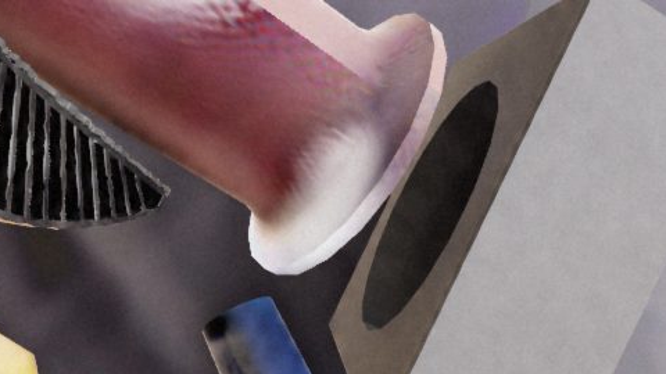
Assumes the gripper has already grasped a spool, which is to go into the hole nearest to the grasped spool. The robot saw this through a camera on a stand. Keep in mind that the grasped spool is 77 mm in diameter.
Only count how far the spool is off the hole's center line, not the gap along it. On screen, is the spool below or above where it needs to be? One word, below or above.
above

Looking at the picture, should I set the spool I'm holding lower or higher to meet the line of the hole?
lower

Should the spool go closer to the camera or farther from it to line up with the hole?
Farther

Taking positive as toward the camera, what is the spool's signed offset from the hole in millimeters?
+5 mm

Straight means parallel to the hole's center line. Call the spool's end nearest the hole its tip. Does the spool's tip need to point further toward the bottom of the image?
No

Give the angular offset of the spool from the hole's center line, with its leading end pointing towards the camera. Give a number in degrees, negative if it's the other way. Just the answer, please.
-17

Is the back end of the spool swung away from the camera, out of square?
No

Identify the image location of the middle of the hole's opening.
(423, 204)

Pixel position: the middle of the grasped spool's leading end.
(343, 145)

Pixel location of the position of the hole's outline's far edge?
(400, 192)

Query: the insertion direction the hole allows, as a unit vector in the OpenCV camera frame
[0.87, 0.42, 0.25]

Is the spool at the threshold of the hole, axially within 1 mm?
no

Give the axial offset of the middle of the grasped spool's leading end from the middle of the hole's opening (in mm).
28 mm

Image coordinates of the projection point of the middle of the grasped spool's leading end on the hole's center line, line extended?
(334, 160)

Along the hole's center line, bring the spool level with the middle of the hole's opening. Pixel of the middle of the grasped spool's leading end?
(434, 191)
